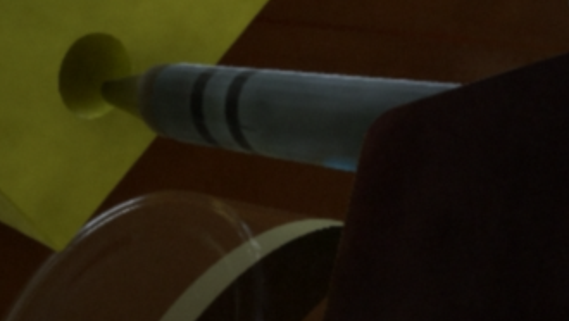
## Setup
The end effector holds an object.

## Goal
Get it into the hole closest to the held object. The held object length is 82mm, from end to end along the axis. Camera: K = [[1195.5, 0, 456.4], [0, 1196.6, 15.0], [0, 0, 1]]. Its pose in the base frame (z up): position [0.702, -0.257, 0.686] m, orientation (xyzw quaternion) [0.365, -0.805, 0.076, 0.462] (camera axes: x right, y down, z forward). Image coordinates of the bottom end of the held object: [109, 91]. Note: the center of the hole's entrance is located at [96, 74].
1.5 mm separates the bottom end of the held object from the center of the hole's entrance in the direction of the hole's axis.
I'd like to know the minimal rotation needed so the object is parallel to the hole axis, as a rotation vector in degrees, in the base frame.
[-2, -15, 0]
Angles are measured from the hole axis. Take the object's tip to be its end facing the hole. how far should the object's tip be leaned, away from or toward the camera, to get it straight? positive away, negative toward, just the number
-13°
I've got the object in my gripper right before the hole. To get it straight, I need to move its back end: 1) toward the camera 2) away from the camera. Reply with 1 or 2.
2
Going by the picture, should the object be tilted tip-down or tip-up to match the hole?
tip-up
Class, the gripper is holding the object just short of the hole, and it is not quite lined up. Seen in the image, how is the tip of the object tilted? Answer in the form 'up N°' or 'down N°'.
down 8°
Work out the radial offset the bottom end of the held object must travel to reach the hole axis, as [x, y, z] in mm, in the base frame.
[1.8, -0.5, 0.0]
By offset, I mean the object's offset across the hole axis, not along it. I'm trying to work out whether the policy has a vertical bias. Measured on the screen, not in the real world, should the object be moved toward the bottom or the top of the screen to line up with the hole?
Top
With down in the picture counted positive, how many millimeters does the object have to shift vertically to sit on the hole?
-1.2 mm
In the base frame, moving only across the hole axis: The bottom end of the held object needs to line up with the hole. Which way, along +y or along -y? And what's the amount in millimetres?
0.5 mm -y
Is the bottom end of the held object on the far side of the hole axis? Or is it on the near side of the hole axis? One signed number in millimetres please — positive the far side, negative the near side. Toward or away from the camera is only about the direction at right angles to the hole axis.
1.4
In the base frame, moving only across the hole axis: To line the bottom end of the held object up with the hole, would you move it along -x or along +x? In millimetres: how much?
1.8 mm +x
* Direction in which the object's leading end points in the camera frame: [-0.71, -0.01, 0.70]
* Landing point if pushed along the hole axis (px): [101, 88]
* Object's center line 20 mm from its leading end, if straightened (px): [238, 142]
